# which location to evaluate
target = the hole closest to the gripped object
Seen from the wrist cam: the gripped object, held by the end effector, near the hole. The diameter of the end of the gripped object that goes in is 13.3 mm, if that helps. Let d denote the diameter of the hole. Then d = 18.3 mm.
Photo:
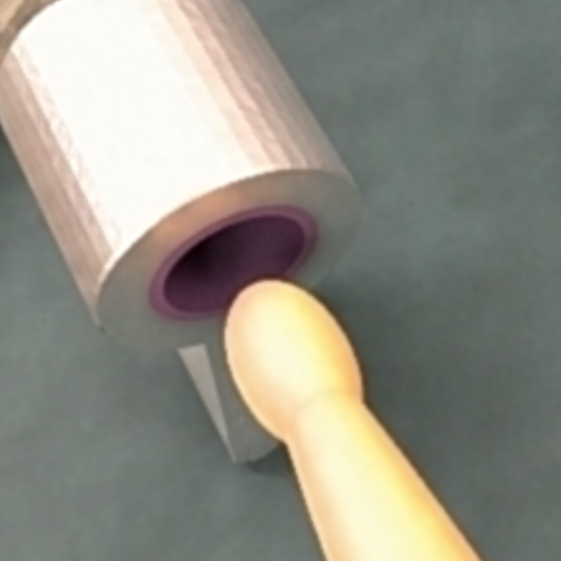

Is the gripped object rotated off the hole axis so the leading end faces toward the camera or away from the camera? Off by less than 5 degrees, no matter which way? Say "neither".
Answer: Away
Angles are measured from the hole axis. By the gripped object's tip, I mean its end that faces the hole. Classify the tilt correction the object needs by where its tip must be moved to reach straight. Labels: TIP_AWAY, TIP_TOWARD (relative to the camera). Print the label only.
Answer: TIP_TOWARD
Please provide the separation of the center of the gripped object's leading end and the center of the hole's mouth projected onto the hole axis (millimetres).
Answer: 4 mm
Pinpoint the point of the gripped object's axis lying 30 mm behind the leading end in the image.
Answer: (364, 497)
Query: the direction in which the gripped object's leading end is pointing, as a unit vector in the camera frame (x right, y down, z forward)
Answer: [-0.47, -0.73, 0.50]
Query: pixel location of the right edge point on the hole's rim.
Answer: (303, 229)
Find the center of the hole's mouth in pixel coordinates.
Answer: (235, 265)
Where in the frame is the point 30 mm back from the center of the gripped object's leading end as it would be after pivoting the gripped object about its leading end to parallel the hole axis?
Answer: (374, 509)
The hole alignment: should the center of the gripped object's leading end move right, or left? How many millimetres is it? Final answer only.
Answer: 0 mm
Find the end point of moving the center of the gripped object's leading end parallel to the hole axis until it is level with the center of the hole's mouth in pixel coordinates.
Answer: (239, 264)
